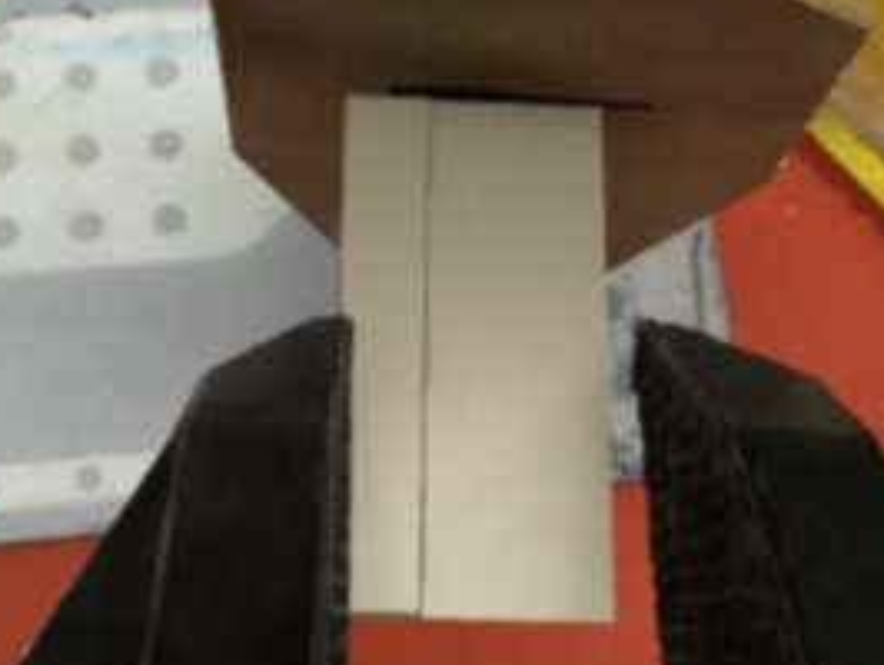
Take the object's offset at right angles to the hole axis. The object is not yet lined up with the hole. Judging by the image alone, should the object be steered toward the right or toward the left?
Toward the right
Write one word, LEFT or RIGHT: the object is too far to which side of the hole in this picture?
LEFT
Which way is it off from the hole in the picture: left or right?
Left
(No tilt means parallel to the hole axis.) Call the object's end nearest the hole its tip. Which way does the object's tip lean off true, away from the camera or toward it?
Away
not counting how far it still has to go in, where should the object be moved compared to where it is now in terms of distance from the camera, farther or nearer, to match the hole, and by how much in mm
farther, 3.3 mm
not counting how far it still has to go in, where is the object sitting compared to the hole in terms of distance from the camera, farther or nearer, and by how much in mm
nearer, 3.3 mm
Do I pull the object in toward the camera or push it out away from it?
Push it out away from the camera, 3.3 mm.
